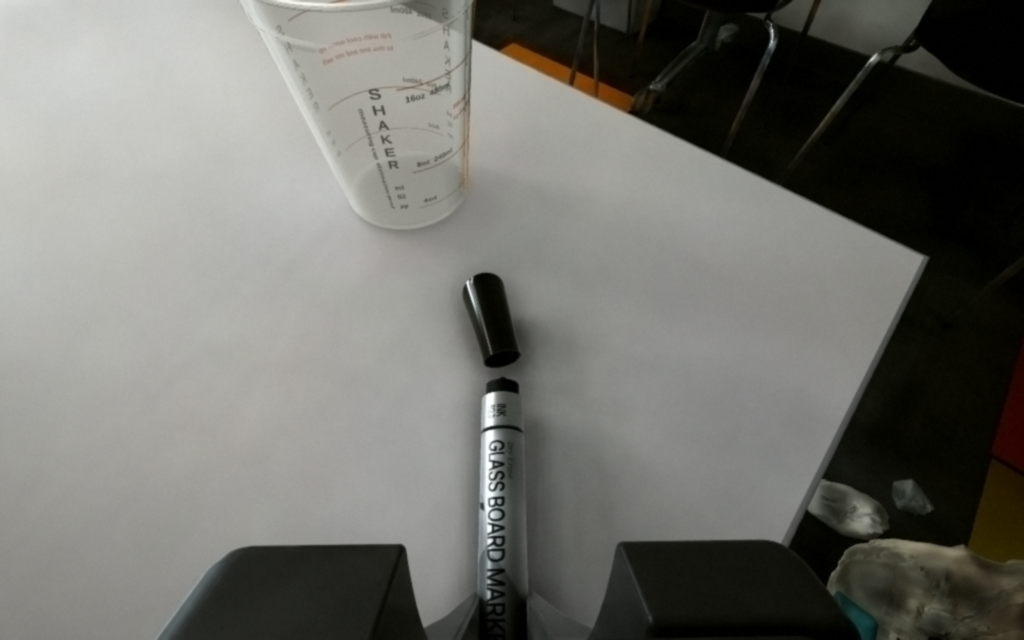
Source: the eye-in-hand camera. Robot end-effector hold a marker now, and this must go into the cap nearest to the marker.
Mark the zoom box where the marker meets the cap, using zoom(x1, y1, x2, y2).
zoom(410, 320, 600, 510)
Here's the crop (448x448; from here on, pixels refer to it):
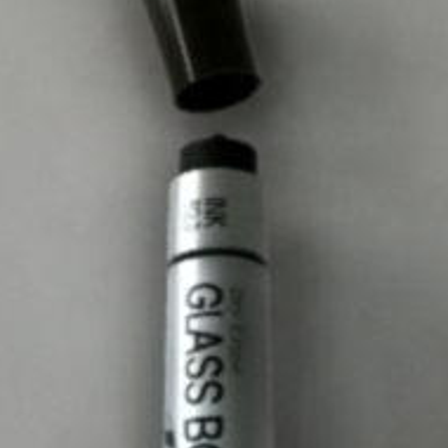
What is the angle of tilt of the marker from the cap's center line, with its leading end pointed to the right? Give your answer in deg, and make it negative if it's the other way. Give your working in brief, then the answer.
Leading end at (217, 134)
30 mm back along its center line: (218, 308)
If it were straight, that would be at (263, 304)
The difference has a component of 44.4 px to the left
At about 6.36 px/mm, that's 44.4 / 6.36 = 7.0 mm
Its back end leans asin(7.0 / 30) = 13° that way, so its leading end points to the right
=> 13
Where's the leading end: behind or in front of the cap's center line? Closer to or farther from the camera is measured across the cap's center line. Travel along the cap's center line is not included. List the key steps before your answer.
Leading end at (217, 134), cap at (217, 91)
Gap along the axis ≈ 9.2 mm
Pushed straight in, it lands at (205, 87)
Its miss has a component of 6.9 px toward the viewer
Scale that way ≈ 2.38 px/mm
Offset = 6.9 / 2.38 = 2.9 mm
=> In front
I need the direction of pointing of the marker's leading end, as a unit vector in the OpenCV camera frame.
[-0.01, -0.84, 0.54]
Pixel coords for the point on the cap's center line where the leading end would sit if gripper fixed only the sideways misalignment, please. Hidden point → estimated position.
(230, 137)
